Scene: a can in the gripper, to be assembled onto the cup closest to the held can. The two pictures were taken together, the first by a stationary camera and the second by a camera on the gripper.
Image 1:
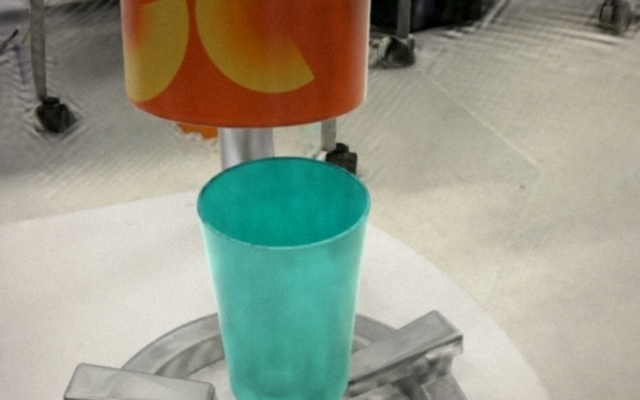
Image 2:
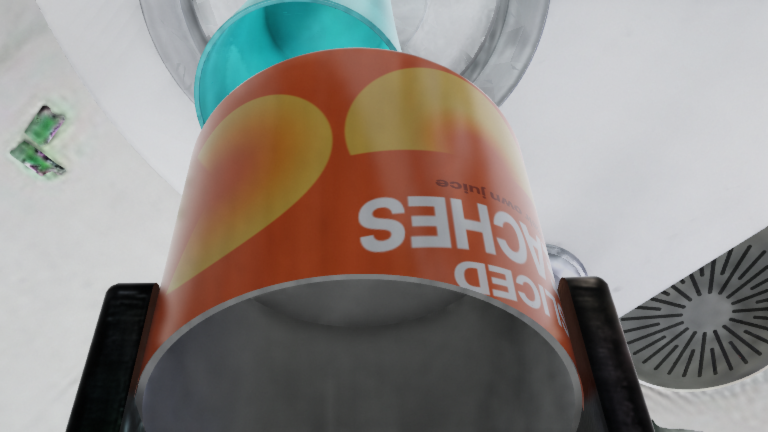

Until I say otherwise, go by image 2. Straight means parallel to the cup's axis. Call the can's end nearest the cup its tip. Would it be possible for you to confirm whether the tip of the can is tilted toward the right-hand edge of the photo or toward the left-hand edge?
It is tilted toward the left-hand edge.

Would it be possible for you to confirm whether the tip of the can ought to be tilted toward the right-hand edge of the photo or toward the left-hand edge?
It ought to be tilted toward the right-hand edge.

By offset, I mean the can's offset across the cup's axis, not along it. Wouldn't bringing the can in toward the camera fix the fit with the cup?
Yes

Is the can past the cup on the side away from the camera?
Yes

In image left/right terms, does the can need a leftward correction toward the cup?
Yes

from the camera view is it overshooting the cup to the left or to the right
to the right

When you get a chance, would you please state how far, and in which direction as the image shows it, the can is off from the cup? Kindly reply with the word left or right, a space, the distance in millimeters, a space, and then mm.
right 14.1 mm

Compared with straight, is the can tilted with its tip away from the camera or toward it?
It's tilted with its tip toward the camera.

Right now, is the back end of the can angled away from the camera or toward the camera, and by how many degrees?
Away from the camera, 9 degrees
